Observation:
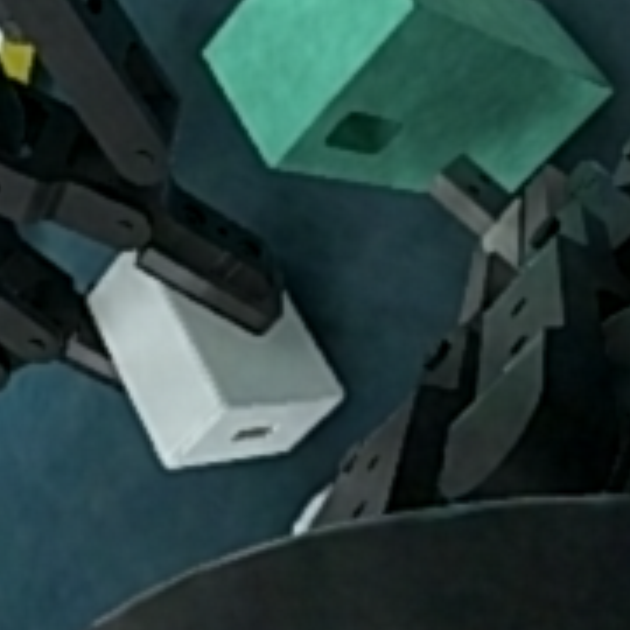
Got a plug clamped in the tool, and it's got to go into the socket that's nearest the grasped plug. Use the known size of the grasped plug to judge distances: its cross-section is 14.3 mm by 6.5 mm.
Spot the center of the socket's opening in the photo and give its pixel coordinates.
(364, 134)
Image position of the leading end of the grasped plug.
(444, 170)
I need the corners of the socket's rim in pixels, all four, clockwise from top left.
(349, 109), (407, 123), (377, 156), (318, 144)
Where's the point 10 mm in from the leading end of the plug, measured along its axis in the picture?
(490, 210)
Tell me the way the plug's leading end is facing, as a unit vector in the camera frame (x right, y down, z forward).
[-0.76, -0.65, 0.06]
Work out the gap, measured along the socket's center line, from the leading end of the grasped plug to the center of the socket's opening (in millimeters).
15
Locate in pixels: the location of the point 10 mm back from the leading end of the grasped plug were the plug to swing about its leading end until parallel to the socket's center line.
(477, 215)
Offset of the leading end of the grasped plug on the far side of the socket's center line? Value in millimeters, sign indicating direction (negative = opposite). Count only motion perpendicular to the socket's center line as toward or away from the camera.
-1
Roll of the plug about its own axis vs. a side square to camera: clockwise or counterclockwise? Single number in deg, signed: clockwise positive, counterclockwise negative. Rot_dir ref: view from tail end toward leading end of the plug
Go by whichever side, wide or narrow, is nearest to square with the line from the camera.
-25
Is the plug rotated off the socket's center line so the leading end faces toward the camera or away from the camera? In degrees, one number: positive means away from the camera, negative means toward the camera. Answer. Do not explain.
-22
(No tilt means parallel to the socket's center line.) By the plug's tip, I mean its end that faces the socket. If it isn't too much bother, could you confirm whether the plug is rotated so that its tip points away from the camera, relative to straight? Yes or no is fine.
No
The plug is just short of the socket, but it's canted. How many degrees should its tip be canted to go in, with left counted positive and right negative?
-14°
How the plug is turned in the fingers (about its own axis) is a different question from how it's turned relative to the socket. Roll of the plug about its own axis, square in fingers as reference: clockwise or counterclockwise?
counterclockwise
